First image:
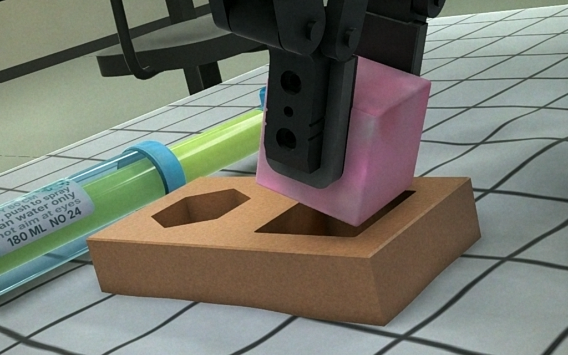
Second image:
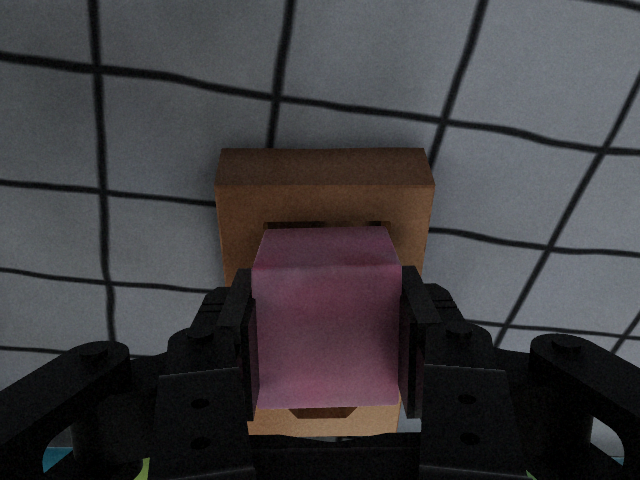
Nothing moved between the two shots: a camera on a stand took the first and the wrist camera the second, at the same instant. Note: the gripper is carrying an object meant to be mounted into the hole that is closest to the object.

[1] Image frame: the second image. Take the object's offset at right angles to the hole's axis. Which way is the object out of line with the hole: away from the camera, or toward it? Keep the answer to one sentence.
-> It is out of line toward the camera.

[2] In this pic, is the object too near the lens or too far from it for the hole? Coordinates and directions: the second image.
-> Too near

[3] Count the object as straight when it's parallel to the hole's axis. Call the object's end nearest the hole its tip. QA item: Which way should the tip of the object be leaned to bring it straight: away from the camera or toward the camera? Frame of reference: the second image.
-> The tip should be leaned 22.2° toward the camera.

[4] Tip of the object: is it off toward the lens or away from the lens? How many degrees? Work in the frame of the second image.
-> Away from the lens, 22.2°

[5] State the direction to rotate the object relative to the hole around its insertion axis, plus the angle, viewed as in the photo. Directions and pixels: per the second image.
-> clockwise, 1.6°
